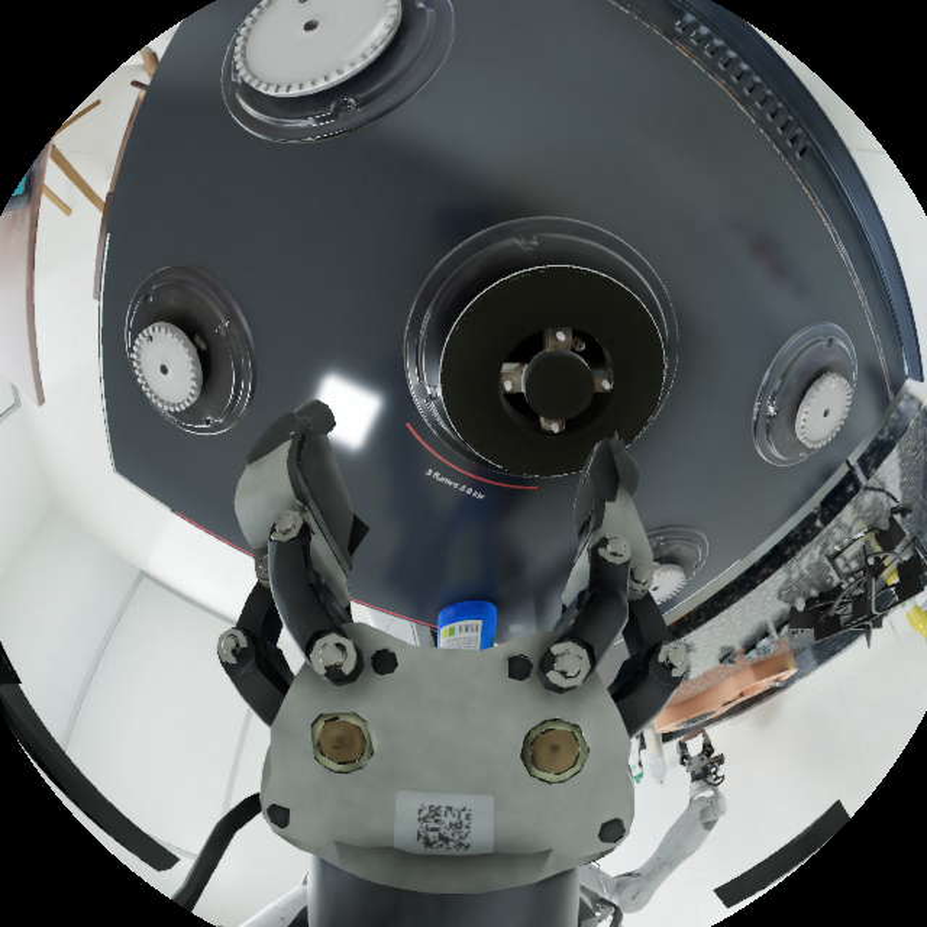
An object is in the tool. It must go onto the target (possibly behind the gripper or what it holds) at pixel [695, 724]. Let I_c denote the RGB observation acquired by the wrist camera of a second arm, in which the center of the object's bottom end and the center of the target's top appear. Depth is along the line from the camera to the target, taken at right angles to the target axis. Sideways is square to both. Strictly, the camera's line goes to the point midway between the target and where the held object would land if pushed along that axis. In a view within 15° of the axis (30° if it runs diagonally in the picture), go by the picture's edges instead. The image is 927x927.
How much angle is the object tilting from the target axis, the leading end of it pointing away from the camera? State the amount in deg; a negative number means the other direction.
-20

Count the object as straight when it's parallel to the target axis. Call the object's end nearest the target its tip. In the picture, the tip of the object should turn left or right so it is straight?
right
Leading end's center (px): (692, 734)
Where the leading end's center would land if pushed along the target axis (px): (690, 725)
